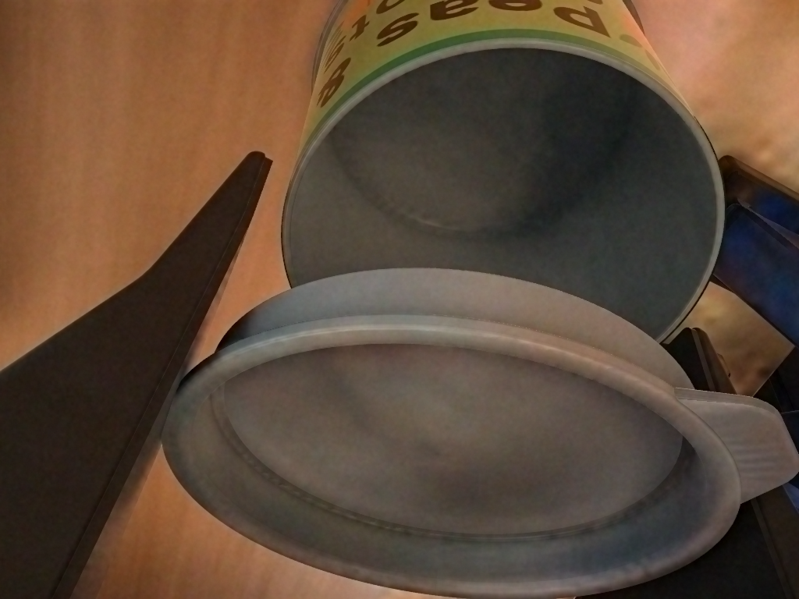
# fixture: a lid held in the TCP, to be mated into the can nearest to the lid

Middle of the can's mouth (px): (499, 254)
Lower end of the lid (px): (446, 426)
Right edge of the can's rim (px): (716, 235)
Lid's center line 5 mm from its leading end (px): (442, 463)
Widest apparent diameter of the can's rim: 429 px
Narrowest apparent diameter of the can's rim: 349 px
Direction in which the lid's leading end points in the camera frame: [0.13, -0.77, 0.63]
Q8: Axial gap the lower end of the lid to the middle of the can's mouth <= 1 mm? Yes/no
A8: No
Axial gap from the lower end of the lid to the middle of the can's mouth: 27 mm
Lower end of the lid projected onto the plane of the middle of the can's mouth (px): (441, 293)
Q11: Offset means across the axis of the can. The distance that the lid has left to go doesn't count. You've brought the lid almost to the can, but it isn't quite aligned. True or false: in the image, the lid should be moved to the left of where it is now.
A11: False
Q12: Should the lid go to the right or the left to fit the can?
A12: It should go to the right.
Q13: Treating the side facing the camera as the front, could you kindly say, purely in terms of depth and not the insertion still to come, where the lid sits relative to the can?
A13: Behind it
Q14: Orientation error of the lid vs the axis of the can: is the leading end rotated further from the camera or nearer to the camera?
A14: Nearer
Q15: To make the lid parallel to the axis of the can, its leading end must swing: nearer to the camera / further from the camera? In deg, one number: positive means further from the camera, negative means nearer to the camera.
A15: 11
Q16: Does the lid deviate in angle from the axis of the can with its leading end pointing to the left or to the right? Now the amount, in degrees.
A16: 8° right
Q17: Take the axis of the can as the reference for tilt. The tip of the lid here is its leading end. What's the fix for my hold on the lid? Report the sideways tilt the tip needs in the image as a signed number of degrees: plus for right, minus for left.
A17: -8°
